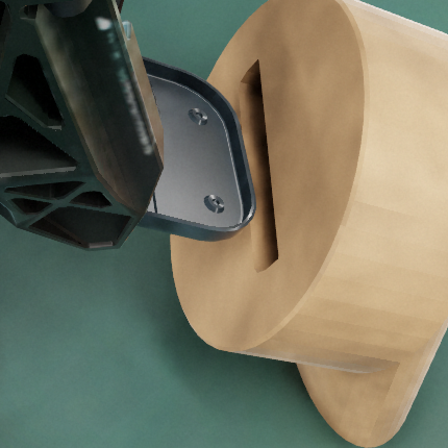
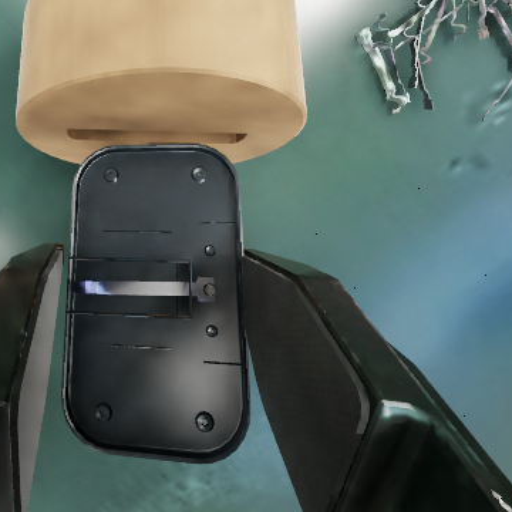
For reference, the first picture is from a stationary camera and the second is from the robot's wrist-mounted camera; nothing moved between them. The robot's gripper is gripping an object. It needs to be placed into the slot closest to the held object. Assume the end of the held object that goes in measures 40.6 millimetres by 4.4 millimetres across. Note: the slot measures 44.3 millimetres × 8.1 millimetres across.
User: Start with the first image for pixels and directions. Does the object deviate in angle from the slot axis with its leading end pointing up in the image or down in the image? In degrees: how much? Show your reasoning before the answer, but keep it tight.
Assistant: Leading end at x=242, y=166
10 mm back along its center line: x=194, y=152
If it were straight, that would be at x=194, y=153
The difference has a component of 0.4 px up in the image
At about 5.54 px/mm, that's 0.4 / 5.54 = 0.1 mm
Its tail end leans asin(0.1 / 10) = 1° that way, so its leading end points down in the image
Answer: 1° down

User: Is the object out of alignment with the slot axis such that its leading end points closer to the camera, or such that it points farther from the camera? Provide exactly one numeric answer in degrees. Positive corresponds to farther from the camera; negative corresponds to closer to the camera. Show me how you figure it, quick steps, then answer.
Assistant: If it were straight, the object would be seen about 63° from end-on
It's seen about 63° from end-on
Its tail end leans 63 - 63 = 0°
Answer: 0

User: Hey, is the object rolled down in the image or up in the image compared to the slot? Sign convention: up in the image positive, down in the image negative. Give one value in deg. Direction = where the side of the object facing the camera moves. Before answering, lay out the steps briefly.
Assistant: Across its leading end, its midline runs from x=237, y=173 to x=248, y=158
Matched to the slot, that would run from x=236, y=171 to x=248, y=160
So it's rolled about 10° up in the image
Answer: 10

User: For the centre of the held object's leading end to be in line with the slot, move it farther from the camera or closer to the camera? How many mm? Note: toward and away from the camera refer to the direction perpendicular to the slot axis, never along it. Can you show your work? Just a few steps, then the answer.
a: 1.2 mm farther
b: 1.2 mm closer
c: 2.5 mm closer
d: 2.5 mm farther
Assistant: The first image: leading end at x=242, y=166, slot at x=256, y=164
The second image: leading end at x=154, y=146, slot at x=155, y=136
Let g be the gap along the axis, d the offset away from the first image's camera, and s the offset downward in the first image
s ≈ 1.0 mm
In the first image it looks 2.5 mm out along the axis: 0.89 g + 0.46 d = 2.5
In the second image it looks -0.2 mm across the axis (right is positive): -0.72 d + 0.7 s = -0.2
Solving: g = 2.2 mm, d = 1.2 mm
Answer: b
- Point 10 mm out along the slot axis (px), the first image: x=209, y=151
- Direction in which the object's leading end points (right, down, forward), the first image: [0.80, 0.23, 0.56]
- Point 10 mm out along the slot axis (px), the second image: x=155, y=175
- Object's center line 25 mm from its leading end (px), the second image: x=153, y=245
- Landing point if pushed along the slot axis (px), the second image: x=154, y=138
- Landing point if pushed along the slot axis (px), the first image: x=252, y=168

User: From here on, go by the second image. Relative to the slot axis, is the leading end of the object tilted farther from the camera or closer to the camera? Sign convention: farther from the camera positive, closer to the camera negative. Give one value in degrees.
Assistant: 0
